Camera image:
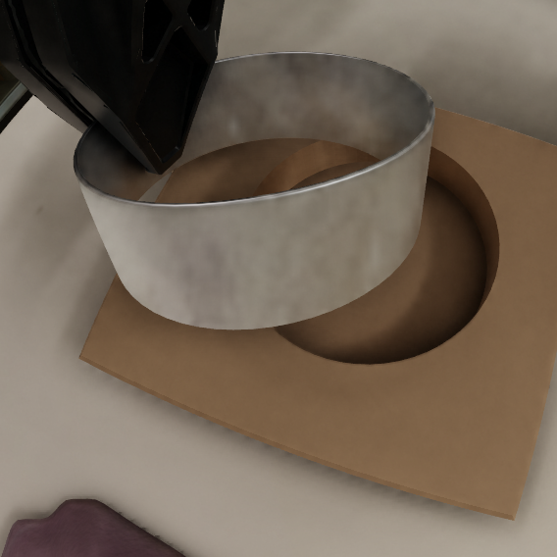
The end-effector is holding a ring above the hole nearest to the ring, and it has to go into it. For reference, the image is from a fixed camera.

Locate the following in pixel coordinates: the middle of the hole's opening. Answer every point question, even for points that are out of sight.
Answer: (368, 232)

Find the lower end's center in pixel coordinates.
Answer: (263, 207)

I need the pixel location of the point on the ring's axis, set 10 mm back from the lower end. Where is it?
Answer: (255, 149)

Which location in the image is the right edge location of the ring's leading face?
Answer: (414, 192)

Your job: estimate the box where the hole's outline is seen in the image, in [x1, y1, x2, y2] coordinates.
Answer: [238, 132, 498, 364]

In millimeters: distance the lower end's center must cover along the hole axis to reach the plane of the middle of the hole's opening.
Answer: 17 mm

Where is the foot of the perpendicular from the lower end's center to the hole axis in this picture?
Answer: (367, 178)

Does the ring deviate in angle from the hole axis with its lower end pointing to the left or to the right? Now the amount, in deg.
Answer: 7° left

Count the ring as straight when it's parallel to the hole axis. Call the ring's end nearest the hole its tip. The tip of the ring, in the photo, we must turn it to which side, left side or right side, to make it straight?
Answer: right

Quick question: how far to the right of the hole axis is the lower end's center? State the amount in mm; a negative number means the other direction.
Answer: -16

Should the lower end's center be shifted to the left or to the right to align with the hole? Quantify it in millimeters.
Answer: 16 mm right

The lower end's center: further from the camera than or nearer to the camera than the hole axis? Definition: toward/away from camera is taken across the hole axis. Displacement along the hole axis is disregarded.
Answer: nearer

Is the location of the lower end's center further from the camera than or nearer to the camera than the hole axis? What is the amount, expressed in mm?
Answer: 1 mm nearer

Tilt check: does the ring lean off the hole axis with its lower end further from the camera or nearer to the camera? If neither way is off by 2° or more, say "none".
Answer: nearer
